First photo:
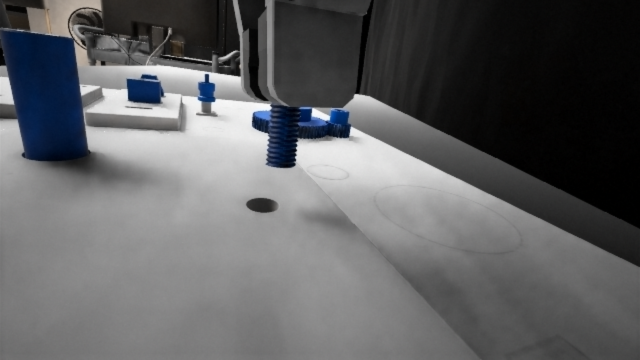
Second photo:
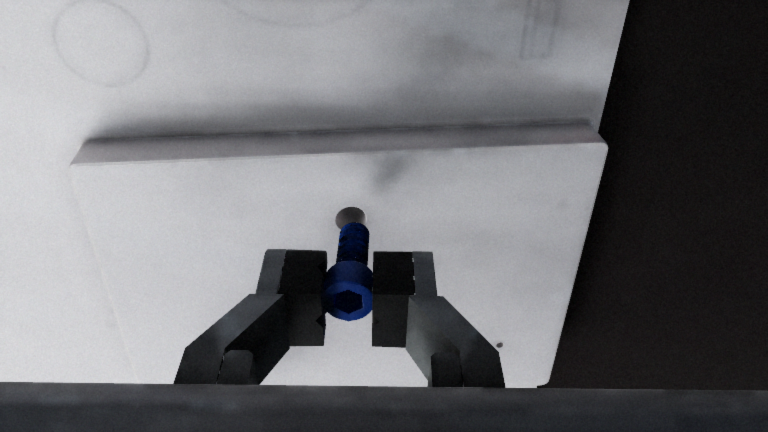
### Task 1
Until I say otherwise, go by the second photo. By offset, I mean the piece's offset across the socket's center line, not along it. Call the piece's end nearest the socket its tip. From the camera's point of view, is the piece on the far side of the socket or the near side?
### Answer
The near side
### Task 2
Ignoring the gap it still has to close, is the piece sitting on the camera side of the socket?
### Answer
Yes
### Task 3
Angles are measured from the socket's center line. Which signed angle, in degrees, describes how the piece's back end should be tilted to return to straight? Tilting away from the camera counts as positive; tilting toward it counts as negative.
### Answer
+2°
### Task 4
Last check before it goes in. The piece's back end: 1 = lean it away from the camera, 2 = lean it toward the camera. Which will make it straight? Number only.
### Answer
1
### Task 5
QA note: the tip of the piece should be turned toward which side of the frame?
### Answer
Left
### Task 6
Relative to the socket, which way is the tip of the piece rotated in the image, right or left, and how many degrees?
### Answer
Right, 7 degrees
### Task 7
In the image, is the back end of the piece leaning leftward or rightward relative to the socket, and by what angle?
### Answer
Leftward, 7°
